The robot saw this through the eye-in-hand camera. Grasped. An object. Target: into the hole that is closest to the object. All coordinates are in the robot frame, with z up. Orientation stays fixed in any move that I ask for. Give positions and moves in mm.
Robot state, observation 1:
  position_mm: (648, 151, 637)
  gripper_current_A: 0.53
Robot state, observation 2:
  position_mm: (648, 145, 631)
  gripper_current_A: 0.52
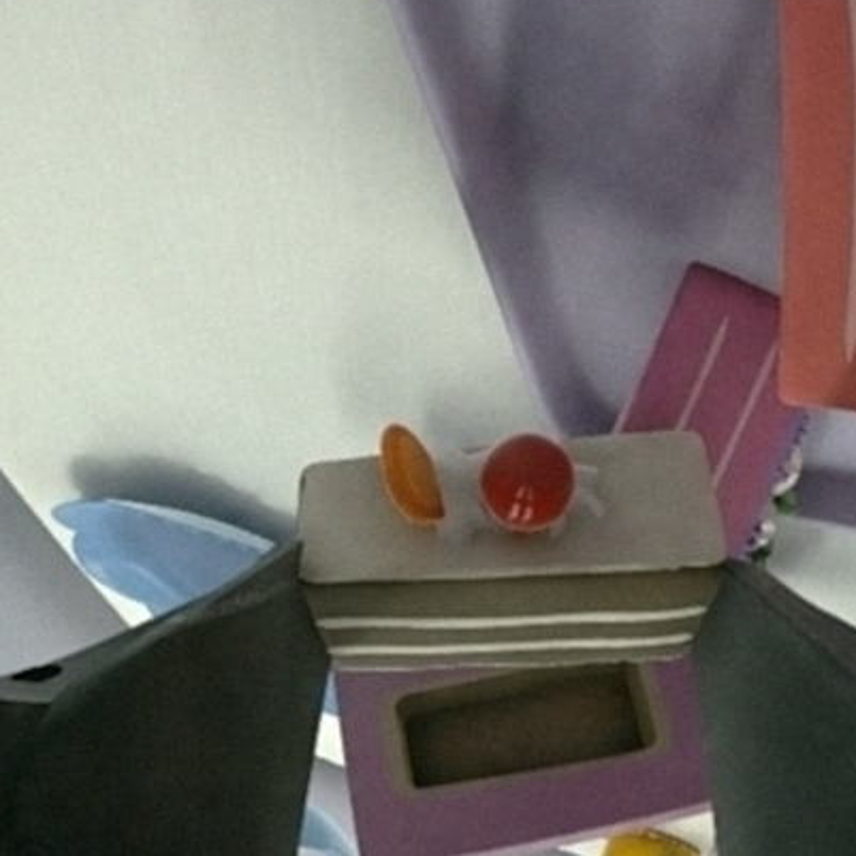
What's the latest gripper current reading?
0.52 A
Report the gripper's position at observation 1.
(648, 151, 637)
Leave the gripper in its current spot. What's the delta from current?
(0, 0, 0)
